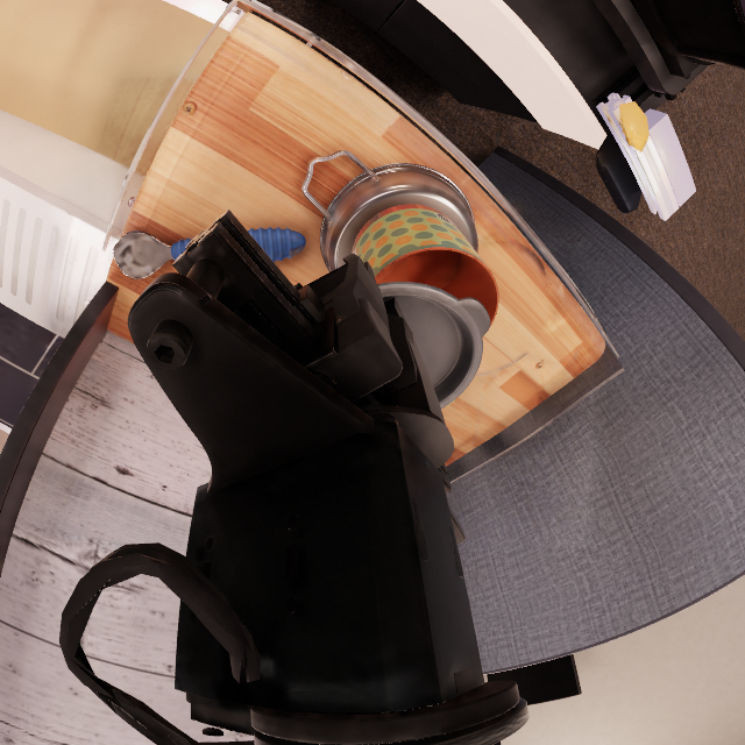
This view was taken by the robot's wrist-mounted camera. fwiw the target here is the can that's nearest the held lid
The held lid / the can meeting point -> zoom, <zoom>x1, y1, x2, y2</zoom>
<zoom>140, 190, 560, 610</zoom>
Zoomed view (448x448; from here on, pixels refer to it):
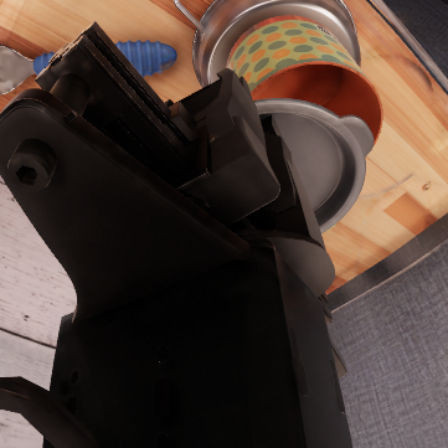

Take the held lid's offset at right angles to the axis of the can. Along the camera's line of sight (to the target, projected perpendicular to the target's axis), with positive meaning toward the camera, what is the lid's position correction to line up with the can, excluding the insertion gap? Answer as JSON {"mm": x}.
{"mm": -9.9}

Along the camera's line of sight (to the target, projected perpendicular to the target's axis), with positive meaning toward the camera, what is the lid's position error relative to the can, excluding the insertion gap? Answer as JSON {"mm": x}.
{"mm": 9.9}

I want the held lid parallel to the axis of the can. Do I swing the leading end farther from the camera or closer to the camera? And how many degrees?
closer, 1°

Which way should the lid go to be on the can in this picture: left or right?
right

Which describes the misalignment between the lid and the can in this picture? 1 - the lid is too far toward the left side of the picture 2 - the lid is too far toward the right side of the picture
1
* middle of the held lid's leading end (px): (267, 175)
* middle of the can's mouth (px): (311, 130)
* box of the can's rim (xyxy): [237, 64, 380, 184]
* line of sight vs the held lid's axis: 41°
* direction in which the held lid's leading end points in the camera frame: [-0.10, -0.68, 0.72]
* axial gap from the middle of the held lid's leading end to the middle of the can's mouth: 30.0 mm
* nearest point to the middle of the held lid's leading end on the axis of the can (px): (329, 179)
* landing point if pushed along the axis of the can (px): (257, 125)
